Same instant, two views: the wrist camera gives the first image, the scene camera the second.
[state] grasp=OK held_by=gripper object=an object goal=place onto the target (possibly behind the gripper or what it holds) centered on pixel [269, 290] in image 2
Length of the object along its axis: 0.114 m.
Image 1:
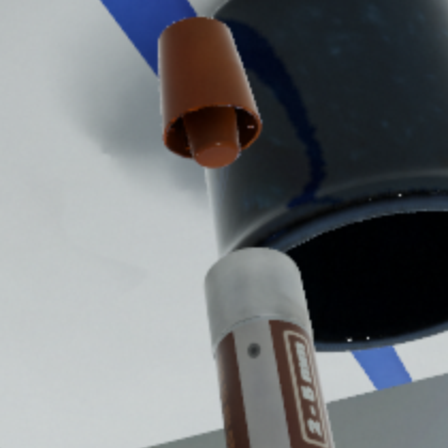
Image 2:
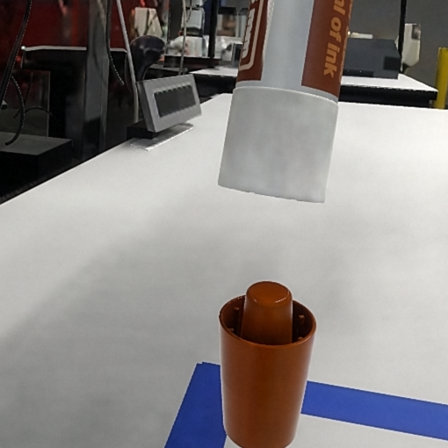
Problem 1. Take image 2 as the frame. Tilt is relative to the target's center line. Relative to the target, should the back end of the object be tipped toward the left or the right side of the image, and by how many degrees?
Toward the left side, 5 degrees

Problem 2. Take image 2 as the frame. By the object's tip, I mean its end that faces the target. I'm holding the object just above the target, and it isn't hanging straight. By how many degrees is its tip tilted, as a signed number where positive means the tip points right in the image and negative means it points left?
-5°

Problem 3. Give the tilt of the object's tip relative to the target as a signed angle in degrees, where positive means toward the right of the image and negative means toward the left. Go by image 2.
-5°

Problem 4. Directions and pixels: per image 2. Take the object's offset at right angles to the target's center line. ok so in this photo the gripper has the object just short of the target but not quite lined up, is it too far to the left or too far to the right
too far to the left

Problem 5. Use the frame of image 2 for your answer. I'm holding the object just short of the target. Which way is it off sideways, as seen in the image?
Left.

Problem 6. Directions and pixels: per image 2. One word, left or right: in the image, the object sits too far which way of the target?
left

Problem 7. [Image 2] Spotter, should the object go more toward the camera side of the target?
No

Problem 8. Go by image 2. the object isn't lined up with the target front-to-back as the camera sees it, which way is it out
forward, toward the camera

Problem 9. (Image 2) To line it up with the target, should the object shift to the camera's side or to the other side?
the other side

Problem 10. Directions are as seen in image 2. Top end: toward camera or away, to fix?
toward

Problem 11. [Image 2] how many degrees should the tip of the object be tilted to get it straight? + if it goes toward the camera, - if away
-16°
